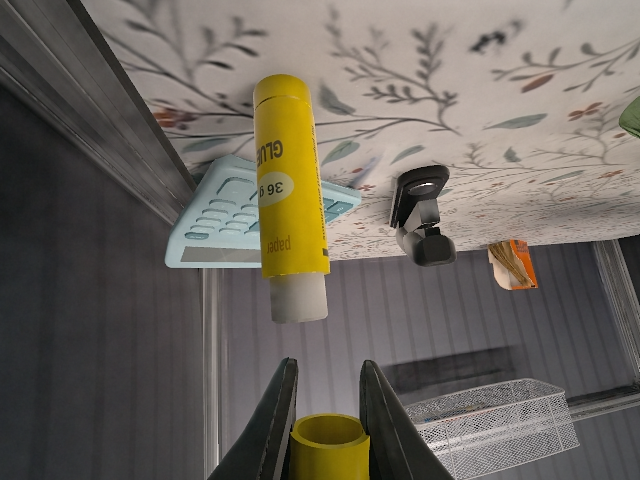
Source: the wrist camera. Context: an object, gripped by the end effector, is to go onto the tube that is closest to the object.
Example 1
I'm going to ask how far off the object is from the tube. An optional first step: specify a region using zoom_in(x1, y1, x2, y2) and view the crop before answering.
zoom_in(190, 200, 470, 480)
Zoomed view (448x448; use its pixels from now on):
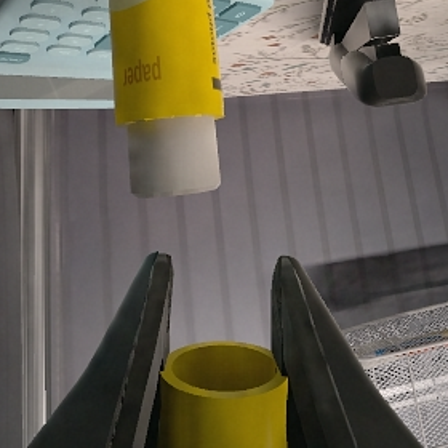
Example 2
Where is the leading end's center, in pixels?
(224, 365)
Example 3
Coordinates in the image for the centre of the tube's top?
(176, 192)
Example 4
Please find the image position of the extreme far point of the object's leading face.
(219, 341)
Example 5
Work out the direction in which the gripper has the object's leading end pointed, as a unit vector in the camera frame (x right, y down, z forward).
[0.00, -0.97, 0.25]
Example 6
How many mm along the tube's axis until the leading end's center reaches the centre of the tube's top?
34.2 mm
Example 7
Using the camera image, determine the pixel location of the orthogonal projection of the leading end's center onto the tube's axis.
(190, 367)
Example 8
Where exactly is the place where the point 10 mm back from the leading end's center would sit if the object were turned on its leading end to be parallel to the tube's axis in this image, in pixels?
(229, 422)
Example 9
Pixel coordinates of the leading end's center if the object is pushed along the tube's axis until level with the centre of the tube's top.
(207, 189)
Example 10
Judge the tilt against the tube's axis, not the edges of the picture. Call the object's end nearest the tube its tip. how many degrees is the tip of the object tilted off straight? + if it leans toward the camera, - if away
-2.0°
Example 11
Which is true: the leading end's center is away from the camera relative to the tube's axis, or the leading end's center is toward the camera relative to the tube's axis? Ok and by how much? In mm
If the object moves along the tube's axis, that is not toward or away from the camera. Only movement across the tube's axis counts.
Hard to tell from this view: somewhere between 7.0 mm toward and 10.0 mm away. A closer look or another angle would help.
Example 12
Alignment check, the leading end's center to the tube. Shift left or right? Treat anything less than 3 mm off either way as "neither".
left
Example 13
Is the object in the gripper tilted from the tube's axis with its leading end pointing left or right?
right
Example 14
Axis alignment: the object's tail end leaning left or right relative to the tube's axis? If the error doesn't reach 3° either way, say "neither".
left
